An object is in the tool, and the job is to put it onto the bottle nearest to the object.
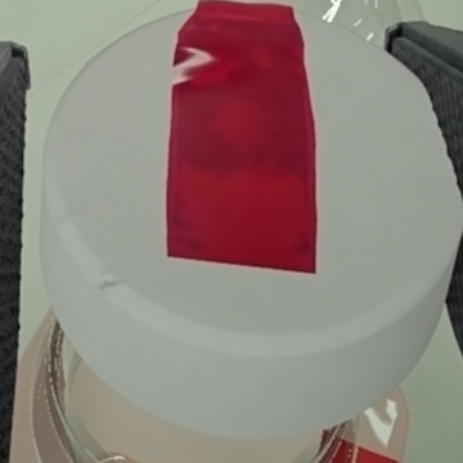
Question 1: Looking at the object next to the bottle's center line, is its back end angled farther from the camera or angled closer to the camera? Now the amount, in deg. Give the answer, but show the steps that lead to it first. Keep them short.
If it were straight, the object would be seen about 33° from end-on
It's seen about 32° from end-on
Its back end leans 33 - 32 = 1° closer to the camera, so its bottom points farther from the camera
Answer: closer, 1°
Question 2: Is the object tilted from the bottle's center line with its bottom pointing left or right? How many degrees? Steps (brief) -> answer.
Bottom at [241, 234]
10 mm back along its center line: [249, 176]
If it were straight, that would be at [249, 175]
The difference has a component of 0.2 px left
At about 10.82 px/mm, that's 0.2 / 10.82 = 0.0 mm
Its back end leans asin(0.0 / 10) = 0° that way
Answer: 0°
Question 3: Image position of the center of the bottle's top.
[199, 343]
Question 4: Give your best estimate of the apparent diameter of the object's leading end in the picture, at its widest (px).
410 px
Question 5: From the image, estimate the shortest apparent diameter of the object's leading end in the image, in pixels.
355 px
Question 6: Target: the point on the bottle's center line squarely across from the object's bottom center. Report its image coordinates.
[209, 228]
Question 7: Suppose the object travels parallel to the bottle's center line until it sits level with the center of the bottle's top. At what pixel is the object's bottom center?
[226, 349]
